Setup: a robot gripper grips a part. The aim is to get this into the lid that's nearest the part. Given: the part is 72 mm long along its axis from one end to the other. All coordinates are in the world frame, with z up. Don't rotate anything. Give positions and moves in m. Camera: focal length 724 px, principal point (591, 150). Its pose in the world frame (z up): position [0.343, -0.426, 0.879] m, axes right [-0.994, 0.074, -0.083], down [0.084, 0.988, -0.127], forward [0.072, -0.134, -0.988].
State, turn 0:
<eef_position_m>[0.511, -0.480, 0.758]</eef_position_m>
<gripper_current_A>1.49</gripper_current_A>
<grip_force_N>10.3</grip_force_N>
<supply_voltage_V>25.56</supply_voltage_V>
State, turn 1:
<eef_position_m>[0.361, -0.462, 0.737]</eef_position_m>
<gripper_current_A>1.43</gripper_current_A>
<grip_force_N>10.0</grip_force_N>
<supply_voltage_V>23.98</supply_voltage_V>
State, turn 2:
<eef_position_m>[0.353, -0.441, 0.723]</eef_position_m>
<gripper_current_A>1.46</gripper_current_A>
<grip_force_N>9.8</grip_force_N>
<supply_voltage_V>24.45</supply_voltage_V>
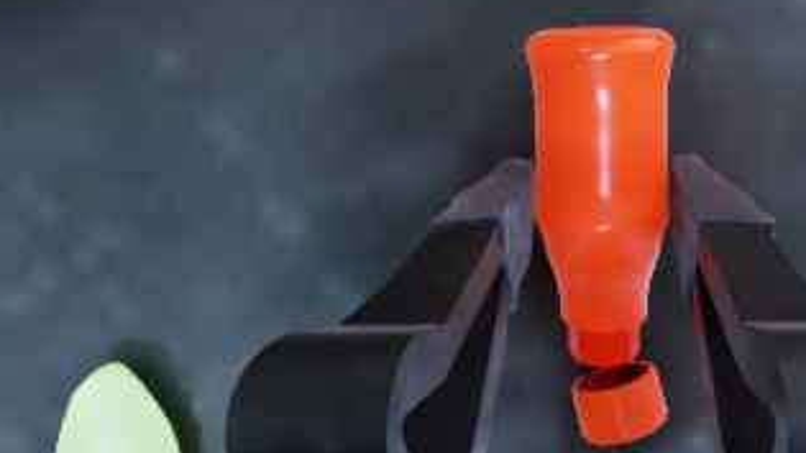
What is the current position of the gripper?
[0.353, -0.441, 0.723]
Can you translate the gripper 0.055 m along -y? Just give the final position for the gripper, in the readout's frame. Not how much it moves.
[0.353, -0.496, 0.723]
